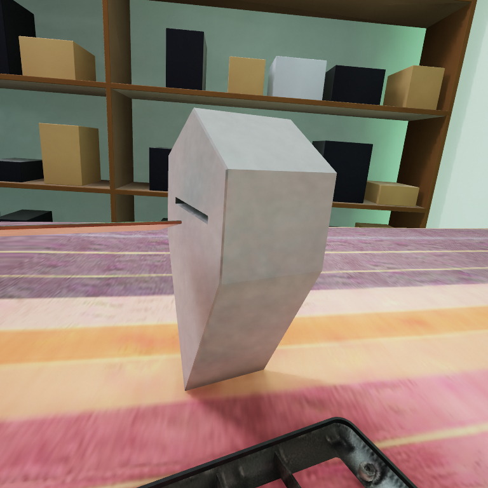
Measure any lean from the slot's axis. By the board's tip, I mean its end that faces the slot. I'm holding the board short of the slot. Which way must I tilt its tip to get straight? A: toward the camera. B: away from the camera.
B

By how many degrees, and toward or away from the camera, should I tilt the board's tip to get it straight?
2 degrees, away from the camera.

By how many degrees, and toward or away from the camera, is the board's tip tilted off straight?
2 degrees, toward the camera.

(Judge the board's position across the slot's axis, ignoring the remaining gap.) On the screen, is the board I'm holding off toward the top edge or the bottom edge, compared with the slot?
bottom

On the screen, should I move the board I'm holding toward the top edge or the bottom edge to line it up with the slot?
top

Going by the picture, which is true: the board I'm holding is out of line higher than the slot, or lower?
lower
